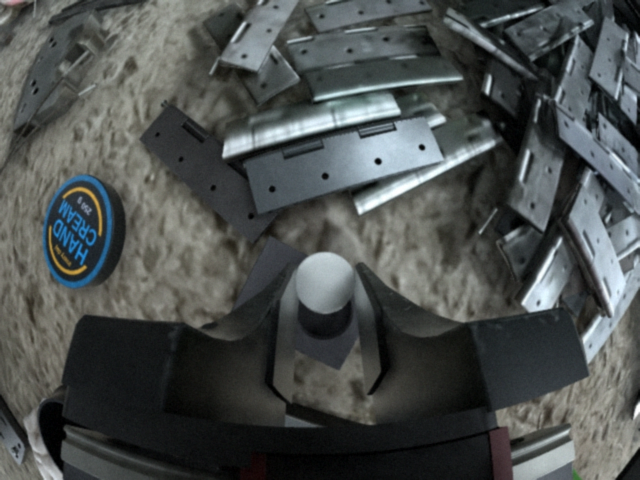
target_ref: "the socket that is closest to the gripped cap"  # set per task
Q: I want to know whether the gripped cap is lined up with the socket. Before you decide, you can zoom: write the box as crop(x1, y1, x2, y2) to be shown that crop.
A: crop(230, 170, 410, 350)
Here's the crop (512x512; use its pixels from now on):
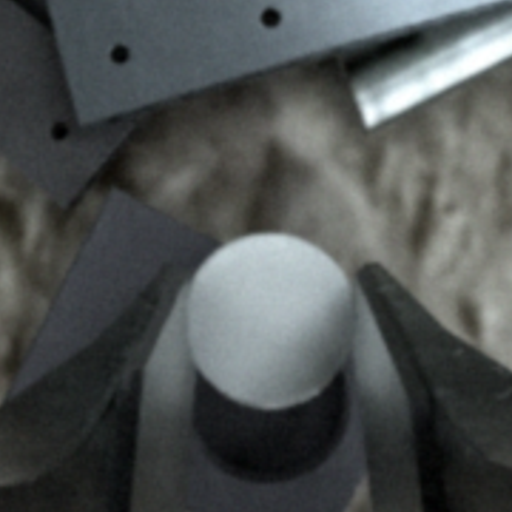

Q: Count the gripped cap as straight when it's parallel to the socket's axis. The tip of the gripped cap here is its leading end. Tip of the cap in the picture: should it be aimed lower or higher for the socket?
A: higher

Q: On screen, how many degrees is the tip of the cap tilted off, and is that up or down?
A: 12°, down

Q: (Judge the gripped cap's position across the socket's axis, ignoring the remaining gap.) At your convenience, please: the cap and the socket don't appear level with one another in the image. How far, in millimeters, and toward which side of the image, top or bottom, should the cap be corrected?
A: Toward the bottom, 14.7 mm
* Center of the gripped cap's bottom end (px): (270, 329)
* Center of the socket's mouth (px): (267, 402)
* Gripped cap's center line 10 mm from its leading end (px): (269, 321)
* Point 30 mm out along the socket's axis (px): (272, 430)
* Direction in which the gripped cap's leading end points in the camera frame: [0.03, 0.30, 0.95]

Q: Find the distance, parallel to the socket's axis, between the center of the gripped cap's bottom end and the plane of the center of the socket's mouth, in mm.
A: Unclear when looking along the axis: about 0 to 16 mm. A look from the side would settle it.
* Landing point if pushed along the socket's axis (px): (269, 327)
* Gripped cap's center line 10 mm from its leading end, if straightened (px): (271, 332)
